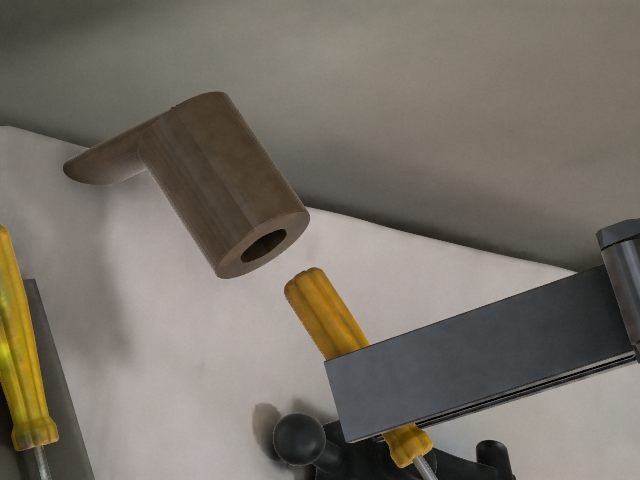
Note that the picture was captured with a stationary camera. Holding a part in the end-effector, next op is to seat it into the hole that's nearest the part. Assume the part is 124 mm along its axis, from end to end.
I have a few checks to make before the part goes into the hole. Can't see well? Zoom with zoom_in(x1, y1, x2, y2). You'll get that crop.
zoom_in(210, 180, 390, 360)
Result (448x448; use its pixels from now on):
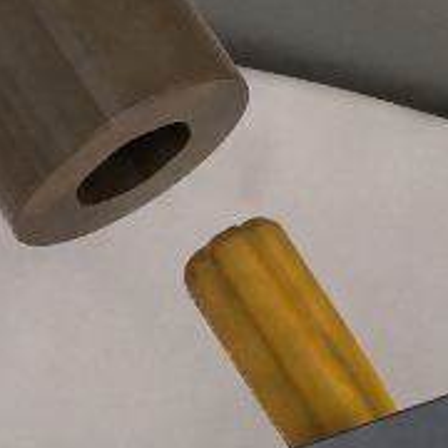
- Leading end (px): (222, 241)
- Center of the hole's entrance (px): (133, 164)
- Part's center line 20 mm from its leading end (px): (320, 392)
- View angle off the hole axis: 72°
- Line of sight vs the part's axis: 74°
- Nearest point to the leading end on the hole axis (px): (198, 261)
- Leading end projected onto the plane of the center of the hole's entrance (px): (157, 144)
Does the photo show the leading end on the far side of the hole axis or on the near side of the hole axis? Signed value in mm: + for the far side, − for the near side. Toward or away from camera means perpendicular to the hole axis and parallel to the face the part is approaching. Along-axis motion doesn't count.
-1.0
